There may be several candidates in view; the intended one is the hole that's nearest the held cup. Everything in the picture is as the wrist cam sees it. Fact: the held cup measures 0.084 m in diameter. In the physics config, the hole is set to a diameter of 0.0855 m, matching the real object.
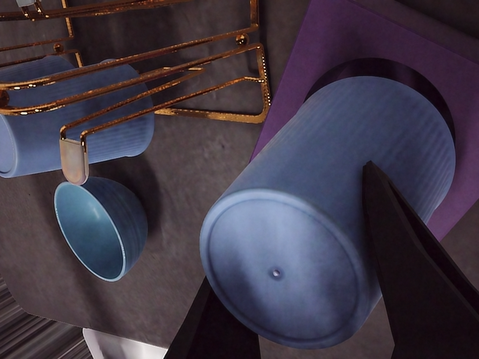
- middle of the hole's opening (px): (368, 138)
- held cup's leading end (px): (363, 158)
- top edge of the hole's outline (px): (380, 58)
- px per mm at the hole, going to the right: 1.8
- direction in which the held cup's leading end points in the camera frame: [0.49, -0.37, 0.79]
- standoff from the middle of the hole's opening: 17.1 mm
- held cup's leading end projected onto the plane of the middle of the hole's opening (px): (375, 148)
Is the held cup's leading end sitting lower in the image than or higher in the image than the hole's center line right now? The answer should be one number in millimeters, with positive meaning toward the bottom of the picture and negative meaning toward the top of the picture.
+4.4
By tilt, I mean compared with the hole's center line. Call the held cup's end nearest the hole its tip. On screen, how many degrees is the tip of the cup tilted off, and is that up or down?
3°, down
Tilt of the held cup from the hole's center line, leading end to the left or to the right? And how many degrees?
left, 7°
